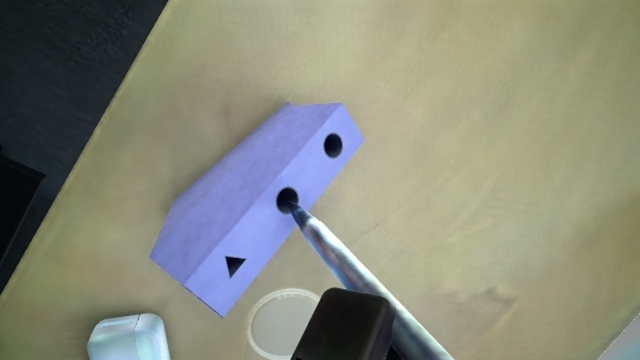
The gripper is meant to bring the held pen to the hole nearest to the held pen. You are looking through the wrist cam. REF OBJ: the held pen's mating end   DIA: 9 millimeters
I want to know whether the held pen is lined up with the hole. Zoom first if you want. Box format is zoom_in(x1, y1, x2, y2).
zoom_in(250, 160, 350, 260)
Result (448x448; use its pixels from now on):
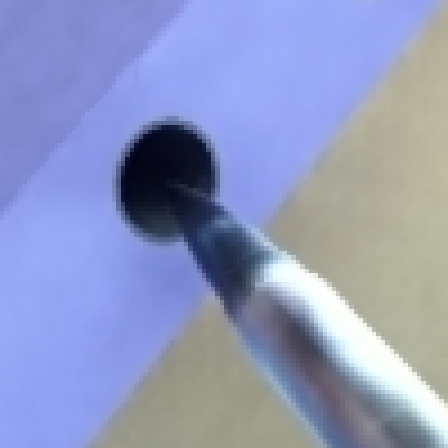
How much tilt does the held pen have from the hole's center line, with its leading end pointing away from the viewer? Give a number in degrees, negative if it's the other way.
11
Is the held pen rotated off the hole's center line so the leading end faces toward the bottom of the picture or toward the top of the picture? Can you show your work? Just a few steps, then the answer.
Leading end at (169, 184)
30 mm back along its center line: (285, 317)
If it were straight, that would be at (370, 236)
The difference has a component of 98.9 px toward the bottom of the picture
At about 11.88 px/mm, that's 98.9 / 11.88 = 8.3 mm
Its back end leans asin(8.3 / 30) = 16° that way, so its leading end points toward the top of the picture
Answer: up
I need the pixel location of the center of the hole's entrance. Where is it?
(168, 181)
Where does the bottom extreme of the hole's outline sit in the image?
(153, 237)
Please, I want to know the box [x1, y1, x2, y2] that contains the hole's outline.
[120, 125, 213, 237]
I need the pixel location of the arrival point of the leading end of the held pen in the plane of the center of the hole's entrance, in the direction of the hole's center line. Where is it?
(163, 183)
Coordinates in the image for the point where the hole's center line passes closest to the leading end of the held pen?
(174, 183)
